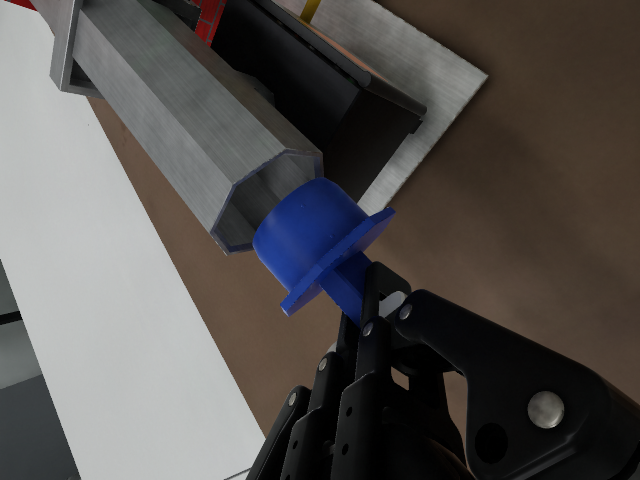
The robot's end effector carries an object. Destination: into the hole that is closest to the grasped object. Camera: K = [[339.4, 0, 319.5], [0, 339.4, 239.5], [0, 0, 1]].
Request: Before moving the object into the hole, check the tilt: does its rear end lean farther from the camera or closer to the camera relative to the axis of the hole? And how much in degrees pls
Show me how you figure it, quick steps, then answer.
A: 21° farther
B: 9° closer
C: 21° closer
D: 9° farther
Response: If it were straight, the object would be seen about 64° from end-on
It's seen about 73° from end-on
Its rear end leans 73 - 64 = 9° farther from the camera, so its leading end points closer to the camera
=> D
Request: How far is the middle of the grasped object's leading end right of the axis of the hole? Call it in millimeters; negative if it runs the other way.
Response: 3.5
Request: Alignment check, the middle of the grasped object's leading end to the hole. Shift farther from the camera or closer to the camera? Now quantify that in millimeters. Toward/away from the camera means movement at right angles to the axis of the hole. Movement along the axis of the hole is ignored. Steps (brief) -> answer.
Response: Leading end at [291, 214], hole at [273, 206]
Gap along the axis ≈ 4.8 mm
Pushed straight in, it lands at [285, 207]
Its miss has a component of 8.8 px farther from the camera
Scale that way ≈ 1.07 px/mm
Offset = 8.8 / 1.07 = 8.2 mm
=> 8.2 mm closer
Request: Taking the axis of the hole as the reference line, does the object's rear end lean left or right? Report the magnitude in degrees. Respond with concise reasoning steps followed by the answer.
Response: Leading end at [291, 214]
30 mm back along its center line: [336, 261]
If it were straight, that would be at [334, 260]
The difference has a component of 1.0 px right
At about 2.3 px/mm, that's 1.0 / 2.3 = 0.4 mm
Its rear end leans asin(0.4 / 30) = 1° that way, so its leading end points left
=> 1° right
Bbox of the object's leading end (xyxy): [251, 176, 328, 249]
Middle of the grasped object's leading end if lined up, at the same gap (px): [280, 213]
